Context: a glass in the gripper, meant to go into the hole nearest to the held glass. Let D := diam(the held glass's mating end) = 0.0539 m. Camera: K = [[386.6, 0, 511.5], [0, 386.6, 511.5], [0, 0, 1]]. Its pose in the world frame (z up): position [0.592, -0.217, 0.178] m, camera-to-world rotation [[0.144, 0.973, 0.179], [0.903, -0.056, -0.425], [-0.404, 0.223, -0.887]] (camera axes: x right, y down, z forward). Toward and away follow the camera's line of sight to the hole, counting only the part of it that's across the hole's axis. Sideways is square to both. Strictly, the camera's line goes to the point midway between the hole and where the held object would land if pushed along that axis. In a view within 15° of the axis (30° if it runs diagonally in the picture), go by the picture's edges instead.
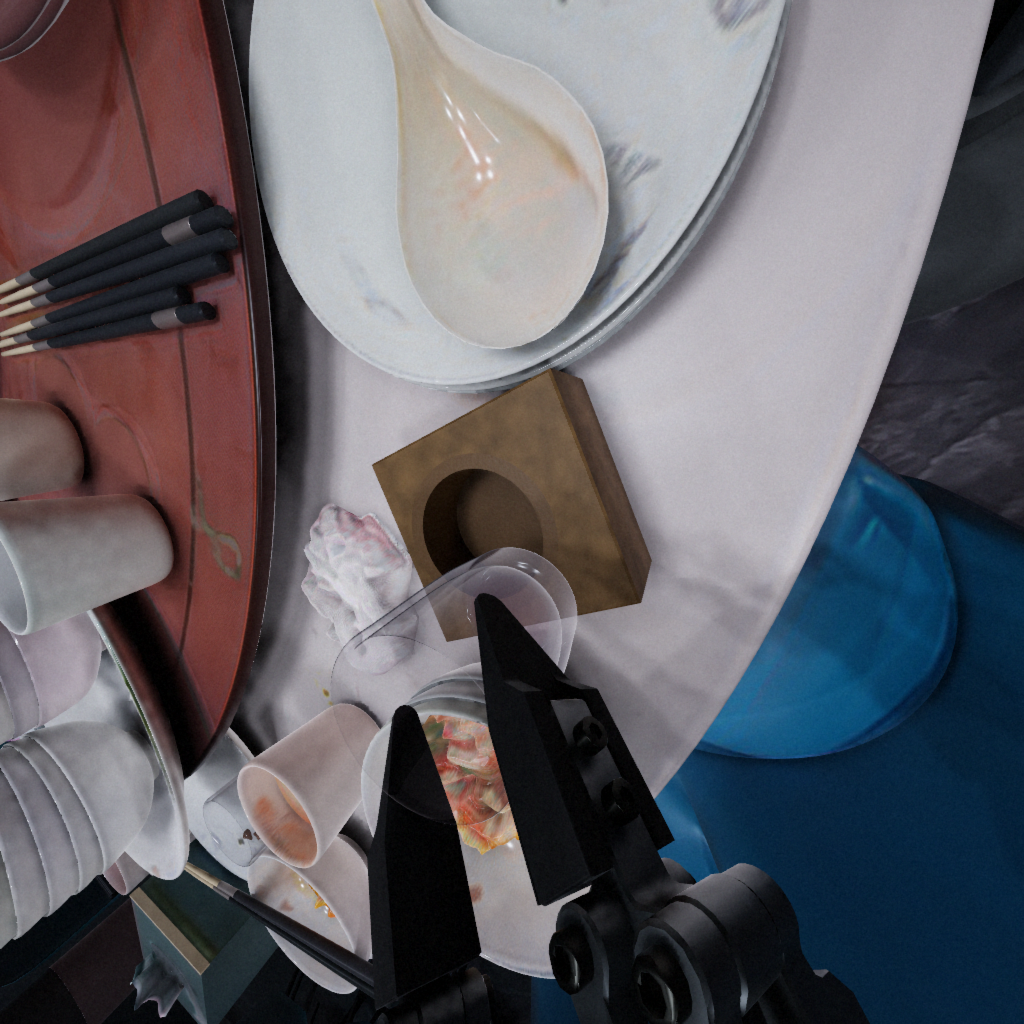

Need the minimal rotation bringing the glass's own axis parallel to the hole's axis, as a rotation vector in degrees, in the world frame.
[1, -1, 0]

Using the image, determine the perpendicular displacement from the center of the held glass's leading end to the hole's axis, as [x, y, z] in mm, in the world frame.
[-28.2, -14.0, 0.0]
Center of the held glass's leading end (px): (518, 604)
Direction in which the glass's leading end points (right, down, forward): [0.38, -0.23, 0.89]

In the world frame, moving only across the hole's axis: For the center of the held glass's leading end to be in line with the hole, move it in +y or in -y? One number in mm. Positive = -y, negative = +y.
14.0
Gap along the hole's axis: 1.9 mm
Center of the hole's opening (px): (478, 536)
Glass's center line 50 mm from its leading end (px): (454, 682)
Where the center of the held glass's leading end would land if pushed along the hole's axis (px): (519, 602)
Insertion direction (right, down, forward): [0.40, -0.22, 0.89]

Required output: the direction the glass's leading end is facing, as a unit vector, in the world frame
[-0.01, -0.02, -1.00]
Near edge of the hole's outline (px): (525, 494)

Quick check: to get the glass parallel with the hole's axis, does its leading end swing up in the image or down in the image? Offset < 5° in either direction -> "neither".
neither
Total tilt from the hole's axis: 2°
